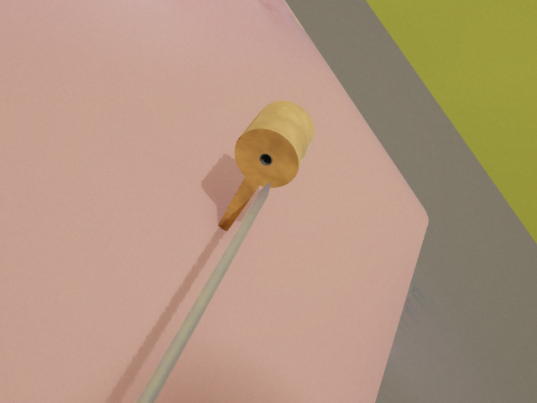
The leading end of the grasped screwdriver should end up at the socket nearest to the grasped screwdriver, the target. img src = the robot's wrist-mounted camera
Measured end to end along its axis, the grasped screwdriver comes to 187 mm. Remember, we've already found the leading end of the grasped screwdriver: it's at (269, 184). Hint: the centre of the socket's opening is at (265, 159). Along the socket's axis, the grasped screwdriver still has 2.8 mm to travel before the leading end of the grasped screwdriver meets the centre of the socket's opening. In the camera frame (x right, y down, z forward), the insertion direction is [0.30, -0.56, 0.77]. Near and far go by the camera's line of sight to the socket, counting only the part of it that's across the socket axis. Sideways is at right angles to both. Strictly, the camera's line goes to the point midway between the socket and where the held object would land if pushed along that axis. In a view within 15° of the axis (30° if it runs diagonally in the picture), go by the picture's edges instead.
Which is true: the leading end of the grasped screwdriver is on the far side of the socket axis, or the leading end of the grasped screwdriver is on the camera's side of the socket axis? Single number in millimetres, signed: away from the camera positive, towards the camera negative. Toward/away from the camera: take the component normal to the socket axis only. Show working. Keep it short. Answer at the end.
Leading end at (269, 184), socket at (265, 159)
Gap along the axis ≈ 2.8 mm
Pushed straight in, it lands at (270, 180)
Its miss has a component of 15.6 px away from the camera
Scale that way ≈ 1.88 px/mm
Offset = 15.6 / 1.88 = 8.3 mm
Answer: 8.3
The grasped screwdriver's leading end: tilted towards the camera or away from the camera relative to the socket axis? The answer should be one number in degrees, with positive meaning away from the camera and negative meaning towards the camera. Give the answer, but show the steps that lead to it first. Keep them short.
Leading end at (269, 184)
50 mm back along its center line: (226, 259)
If it were straight, that would be at (225, 260)
The difference has a component of 1.5 px towards the camera
At about 1.95 px/mm, that's 1.5 / 1.95 = 0.8 mm
Its back end leans asin(0.8 / 50) = 1° that way, so its leading end points away from the camera
Answer: 1
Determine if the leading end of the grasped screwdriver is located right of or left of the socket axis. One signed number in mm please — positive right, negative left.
6.6
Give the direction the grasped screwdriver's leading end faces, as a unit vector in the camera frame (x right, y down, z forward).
[0.29, -0.55, 0.78]
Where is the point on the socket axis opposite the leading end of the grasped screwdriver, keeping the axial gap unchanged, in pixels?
(263, 162)
